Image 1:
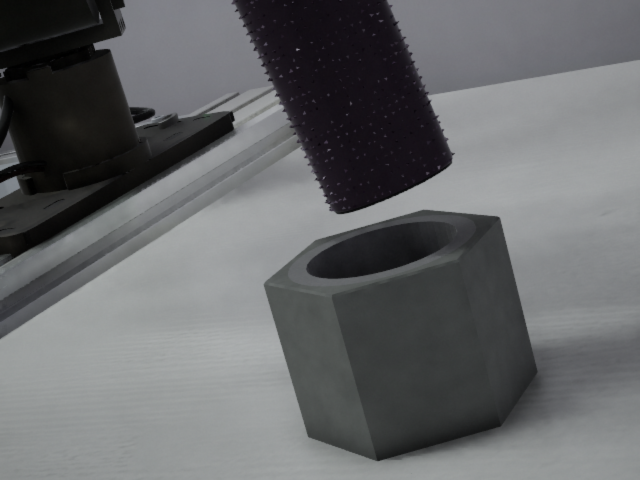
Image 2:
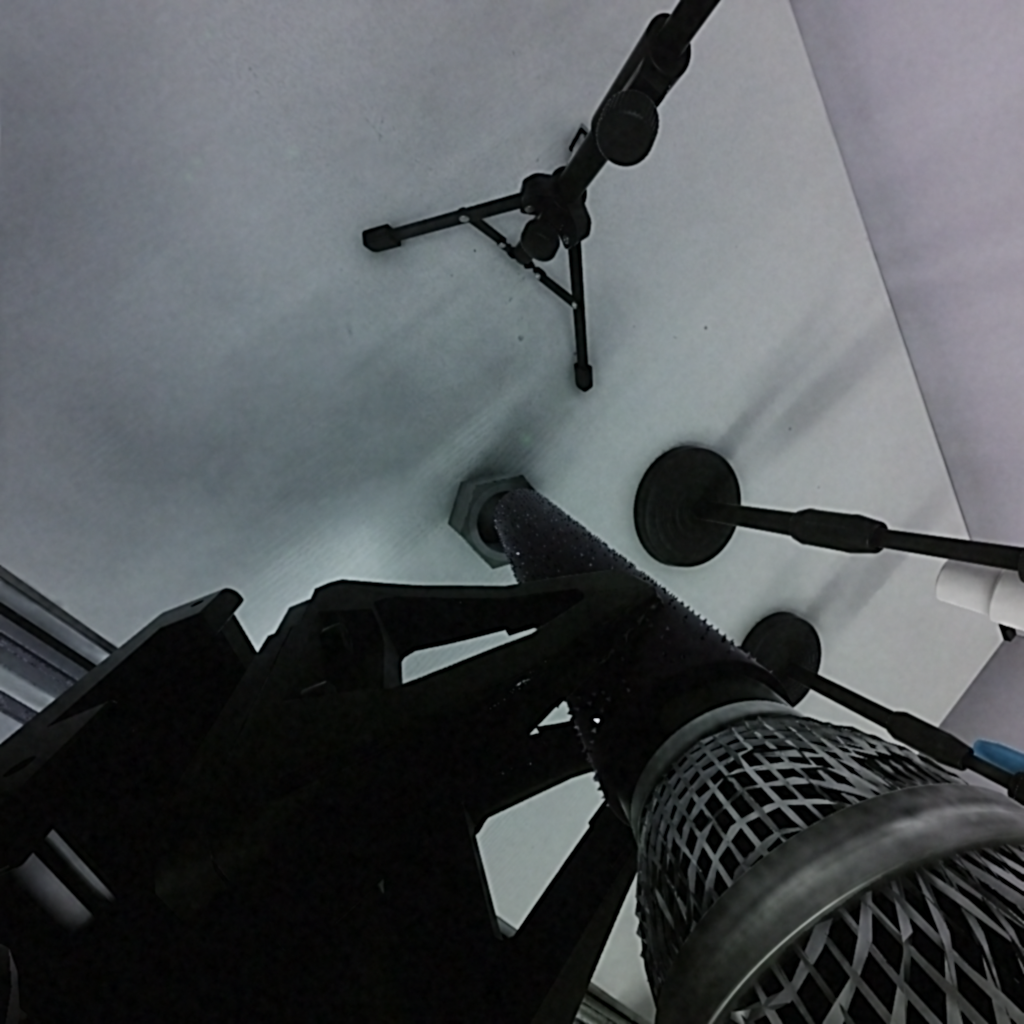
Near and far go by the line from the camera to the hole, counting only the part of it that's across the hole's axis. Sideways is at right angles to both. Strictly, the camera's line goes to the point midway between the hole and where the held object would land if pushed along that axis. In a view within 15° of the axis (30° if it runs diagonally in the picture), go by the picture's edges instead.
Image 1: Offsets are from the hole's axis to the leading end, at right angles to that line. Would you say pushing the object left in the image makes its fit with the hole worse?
No
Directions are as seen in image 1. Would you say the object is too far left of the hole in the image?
No
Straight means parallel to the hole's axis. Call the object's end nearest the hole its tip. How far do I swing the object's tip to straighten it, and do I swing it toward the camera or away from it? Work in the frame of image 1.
6°, away from the camera
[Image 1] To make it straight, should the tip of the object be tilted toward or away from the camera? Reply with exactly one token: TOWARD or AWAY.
AWAY
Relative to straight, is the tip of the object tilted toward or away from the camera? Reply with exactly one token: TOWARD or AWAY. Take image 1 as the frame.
TOWARD
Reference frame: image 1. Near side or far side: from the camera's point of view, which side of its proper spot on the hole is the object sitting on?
Near side
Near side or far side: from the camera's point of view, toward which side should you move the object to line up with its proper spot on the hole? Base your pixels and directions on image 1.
Far side
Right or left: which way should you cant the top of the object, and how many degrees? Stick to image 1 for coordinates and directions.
Right, 9 degrees
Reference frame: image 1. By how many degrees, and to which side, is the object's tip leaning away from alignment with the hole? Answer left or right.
9 degrees, right
